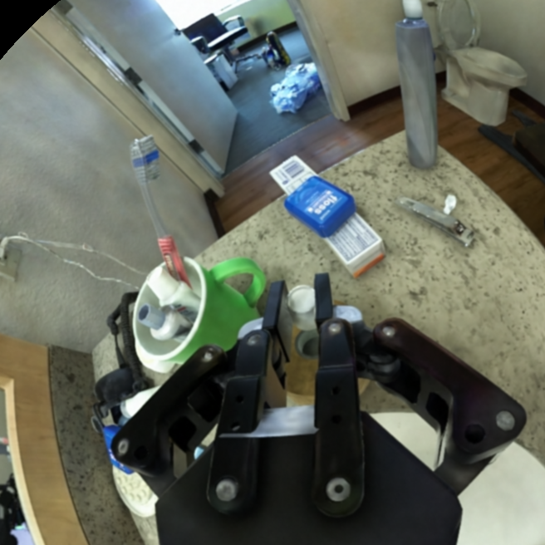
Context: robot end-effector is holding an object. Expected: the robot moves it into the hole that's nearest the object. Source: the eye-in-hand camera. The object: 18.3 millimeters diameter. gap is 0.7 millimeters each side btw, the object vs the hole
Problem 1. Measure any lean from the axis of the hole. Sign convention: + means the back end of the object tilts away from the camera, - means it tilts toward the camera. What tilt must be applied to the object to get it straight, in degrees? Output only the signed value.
+10.3

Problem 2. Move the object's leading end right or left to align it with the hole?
left
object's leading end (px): (308, 315)
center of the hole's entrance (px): (313, 342)
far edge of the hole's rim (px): (308, 329)
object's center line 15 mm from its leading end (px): (302, 302)
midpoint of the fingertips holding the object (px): (304, 293)
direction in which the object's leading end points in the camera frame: [0.18, 0.43, 0.89]
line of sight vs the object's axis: 26.1 degrees
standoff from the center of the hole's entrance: 28.8 mm
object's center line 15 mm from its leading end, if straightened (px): (301, 298)
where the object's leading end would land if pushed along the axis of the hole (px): (318, 341)
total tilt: 10.4 degrees
